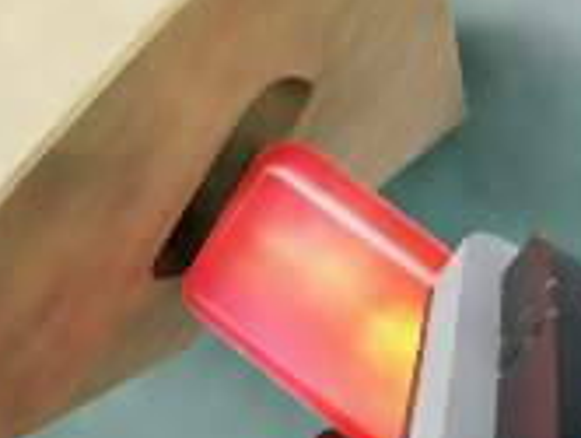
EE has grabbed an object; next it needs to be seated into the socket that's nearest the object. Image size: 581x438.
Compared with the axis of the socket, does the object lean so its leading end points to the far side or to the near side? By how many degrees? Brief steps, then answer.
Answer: If it were straight, the object would be seen about 73° from end-on
It's seen about 74° from end-on
Its tail end leans 74 - 73 = 1° to the far side, so its leading end points to the near side
=> Near side, 1 degree
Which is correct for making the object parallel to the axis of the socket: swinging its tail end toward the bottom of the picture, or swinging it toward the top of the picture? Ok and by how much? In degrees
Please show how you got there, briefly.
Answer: Leading end at (227, 213)
20 mm back along its center line: (368, 326)
If it were straight, that would be at (362, 333)
The difference has a component of 8.9 px toward the top of the picture
At about 9.4 px/mm, that's 8.9 / 9.4 = 0.9 mm
Its tail end leans asin(0.9 / 20) = 3° that way, so its leading end points toward the bottom of the picture
=> Down, 3 degrees
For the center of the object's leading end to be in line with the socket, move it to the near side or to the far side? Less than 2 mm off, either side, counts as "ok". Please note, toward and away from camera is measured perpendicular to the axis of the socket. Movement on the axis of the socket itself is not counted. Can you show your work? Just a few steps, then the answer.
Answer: Leading end at (227, 213), socket at (230, 183)
Gap along the axis ≈ 2.2 mm
Pushed straight in, it lands at (213, 201)
Its miss has a component of 1.2 px to the near side
Scale that way ≈ 2.85 px/mm
Offset = 1.2 / 2.85 = 0.4 mm
=> ok
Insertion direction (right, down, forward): [-0.73, -0.63, 0.25]
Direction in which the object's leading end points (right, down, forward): [-0.77, -0.60, 0.23]
